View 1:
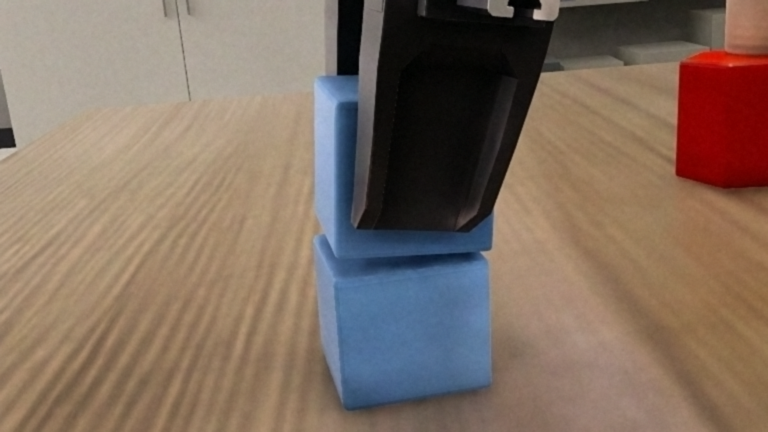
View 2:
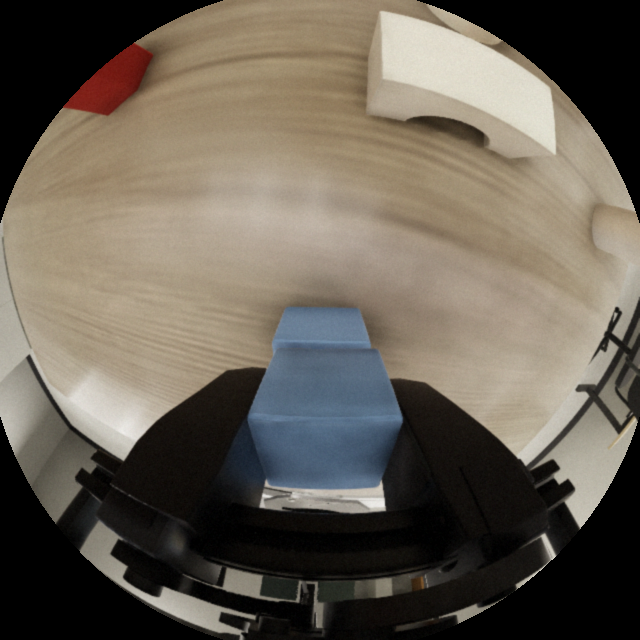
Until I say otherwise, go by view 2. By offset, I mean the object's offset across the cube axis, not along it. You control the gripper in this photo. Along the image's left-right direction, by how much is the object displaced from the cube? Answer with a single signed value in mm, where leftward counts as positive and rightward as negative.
-2.1 mm
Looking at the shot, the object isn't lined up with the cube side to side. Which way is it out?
Right
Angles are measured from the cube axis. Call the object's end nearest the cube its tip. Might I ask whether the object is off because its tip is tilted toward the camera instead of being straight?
No
